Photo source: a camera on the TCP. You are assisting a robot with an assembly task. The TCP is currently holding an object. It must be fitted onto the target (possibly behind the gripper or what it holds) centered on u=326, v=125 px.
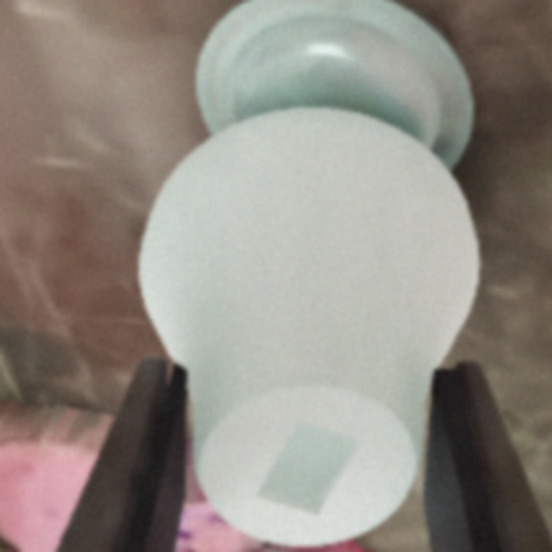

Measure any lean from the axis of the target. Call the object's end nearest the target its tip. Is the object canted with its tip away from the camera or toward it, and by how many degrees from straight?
Tip away from the camera, 13°
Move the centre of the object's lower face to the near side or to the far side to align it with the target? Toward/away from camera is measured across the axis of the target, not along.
Near side
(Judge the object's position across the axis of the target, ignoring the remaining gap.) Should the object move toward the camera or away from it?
toward
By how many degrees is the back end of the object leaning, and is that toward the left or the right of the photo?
8°, toward the right.
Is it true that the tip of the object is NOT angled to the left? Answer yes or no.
no
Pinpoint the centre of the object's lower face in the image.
(311, 247)
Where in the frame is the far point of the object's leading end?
(281, 371)
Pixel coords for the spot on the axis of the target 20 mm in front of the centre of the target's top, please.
(302, 206)
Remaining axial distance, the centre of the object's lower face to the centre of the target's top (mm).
8.8 mm
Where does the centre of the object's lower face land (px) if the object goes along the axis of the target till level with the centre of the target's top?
(321, 212)
